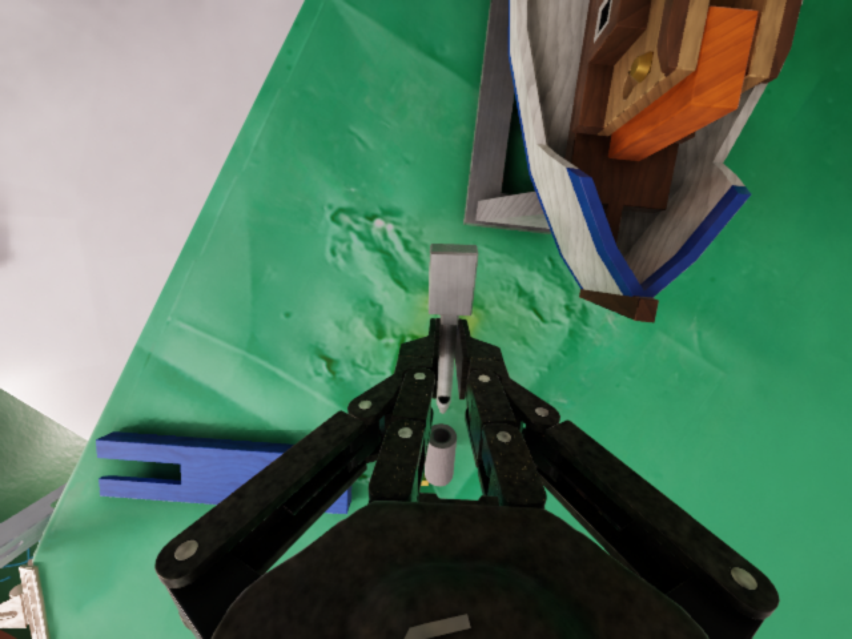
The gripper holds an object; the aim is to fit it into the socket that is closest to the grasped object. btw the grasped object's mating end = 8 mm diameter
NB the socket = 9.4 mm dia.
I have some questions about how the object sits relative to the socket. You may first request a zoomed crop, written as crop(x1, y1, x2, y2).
crop(370, 340, 510, 480)
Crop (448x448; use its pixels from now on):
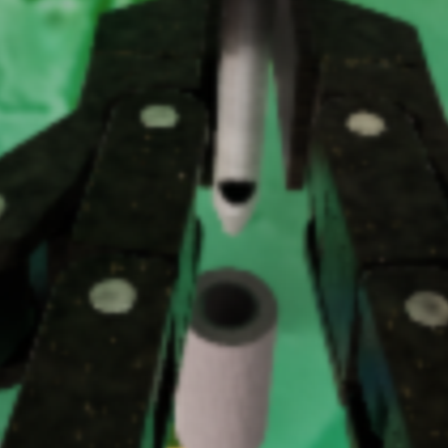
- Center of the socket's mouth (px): (228, 305)
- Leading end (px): (233, 228)
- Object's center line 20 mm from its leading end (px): (238, 149)
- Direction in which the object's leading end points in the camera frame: [-0.02, 0.81, 0.59]
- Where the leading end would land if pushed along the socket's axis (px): (229, 287)
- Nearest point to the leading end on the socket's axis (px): (232, 246)

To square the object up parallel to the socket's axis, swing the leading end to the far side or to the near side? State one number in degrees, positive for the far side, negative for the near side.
-4

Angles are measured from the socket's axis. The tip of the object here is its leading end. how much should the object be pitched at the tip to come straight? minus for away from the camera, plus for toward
+4°

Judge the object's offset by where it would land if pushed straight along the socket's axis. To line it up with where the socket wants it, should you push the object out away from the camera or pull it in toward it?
Pull in

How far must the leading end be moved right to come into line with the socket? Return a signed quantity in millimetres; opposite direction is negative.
0.0
